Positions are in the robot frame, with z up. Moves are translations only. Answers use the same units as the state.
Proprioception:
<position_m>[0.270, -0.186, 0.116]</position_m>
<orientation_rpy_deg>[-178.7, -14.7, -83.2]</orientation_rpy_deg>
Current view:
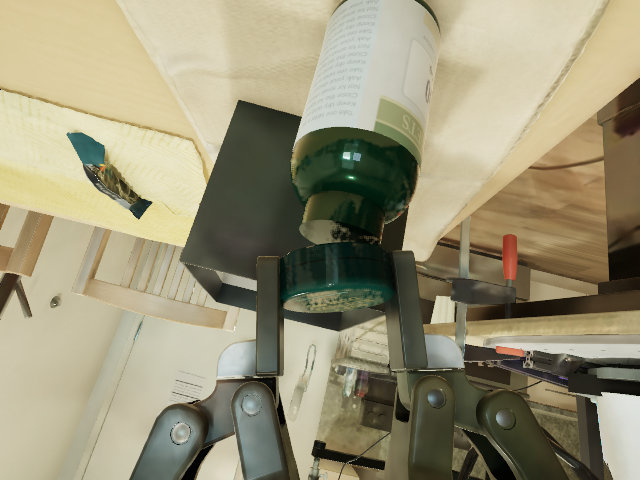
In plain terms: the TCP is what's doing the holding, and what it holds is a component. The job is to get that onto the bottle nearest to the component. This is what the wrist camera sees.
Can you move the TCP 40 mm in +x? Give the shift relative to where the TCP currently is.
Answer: [0.040, 0.000, 0.000]
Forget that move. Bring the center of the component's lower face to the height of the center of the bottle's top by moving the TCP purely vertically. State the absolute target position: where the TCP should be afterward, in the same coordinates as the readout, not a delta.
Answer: [0.270, -0.186, 0.105]
